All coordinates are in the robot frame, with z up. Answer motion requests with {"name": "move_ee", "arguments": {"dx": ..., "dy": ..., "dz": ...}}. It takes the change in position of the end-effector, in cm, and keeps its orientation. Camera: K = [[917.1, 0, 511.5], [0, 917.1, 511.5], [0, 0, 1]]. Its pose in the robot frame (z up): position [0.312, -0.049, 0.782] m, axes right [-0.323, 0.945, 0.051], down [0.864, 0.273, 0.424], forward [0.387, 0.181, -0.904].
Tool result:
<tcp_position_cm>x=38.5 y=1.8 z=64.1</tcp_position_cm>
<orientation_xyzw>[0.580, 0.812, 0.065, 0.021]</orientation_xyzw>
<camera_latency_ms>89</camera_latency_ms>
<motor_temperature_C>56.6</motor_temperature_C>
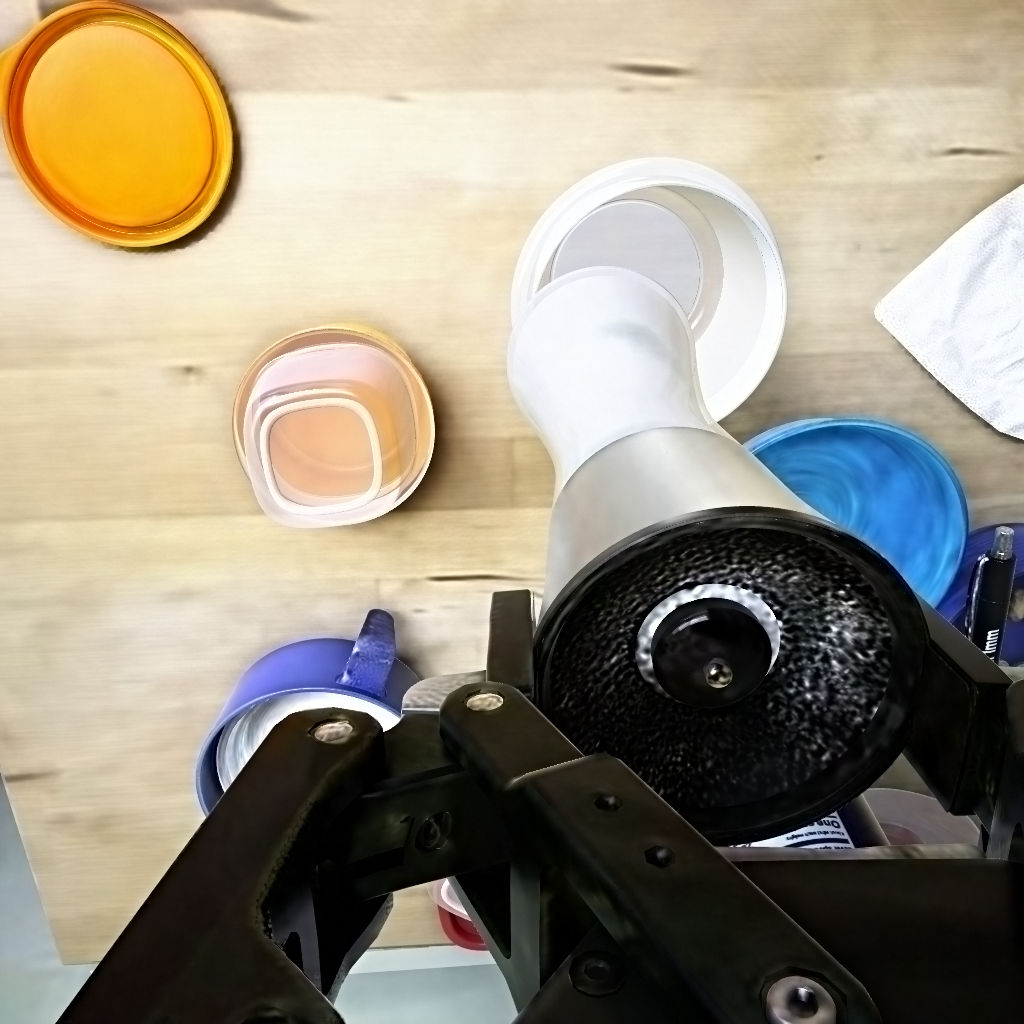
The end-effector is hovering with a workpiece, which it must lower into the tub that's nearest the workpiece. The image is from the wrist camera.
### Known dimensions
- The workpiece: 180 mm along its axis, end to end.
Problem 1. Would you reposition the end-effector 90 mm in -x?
{"name": "move_ee", "arguments": {"dx": -9.0, "dy": 0.0, "dz": 0.0}}
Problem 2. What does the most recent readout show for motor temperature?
56.6 C
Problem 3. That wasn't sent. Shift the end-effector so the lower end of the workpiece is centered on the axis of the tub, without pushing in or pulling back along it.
{"name": "move_ee", "arguments": {"dx": -1.9, "dy": 1.4, "dz": 0.0}}
